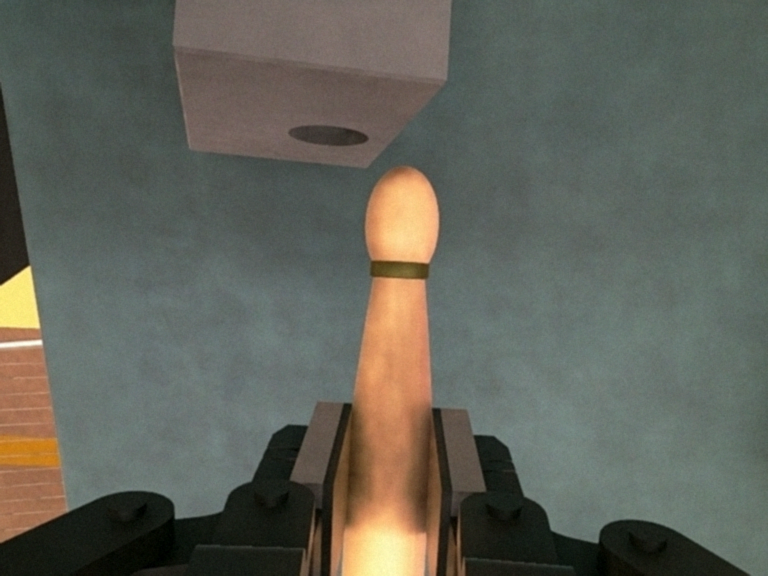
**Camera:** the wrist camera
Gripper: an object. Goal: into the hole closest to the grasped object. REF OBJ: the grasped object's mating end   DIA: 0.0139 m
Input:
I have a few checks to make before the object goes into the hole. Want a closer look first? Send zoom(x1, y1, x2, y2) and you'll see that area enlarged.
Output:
zoom(270, 0, 720, 450)
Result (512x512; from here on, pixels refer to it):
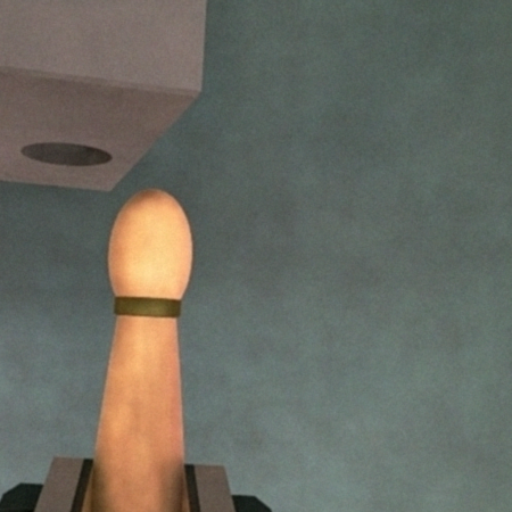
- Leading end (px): x=153, y=189
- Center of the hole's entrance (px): x=66, y=154
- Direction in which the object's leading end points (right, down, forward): [0.06, -1.00, -0.01]
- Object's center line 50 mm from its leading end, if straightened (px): x=135, y=495
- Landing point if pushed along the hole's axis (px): x=156, y=139
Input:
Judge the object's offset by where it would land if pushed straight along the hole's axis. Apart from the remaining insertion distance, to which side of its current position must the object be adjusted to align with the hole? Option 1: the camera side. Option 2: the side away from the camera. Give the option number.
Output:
2
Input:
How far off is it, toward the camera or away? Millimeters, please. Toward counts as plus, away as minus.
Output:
+14.7 mm
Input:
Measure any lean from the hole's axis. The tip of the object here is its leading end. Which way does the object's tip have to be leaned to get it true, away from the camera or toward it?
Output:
Away
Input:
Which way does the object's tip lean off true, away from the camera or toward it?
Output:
Toward
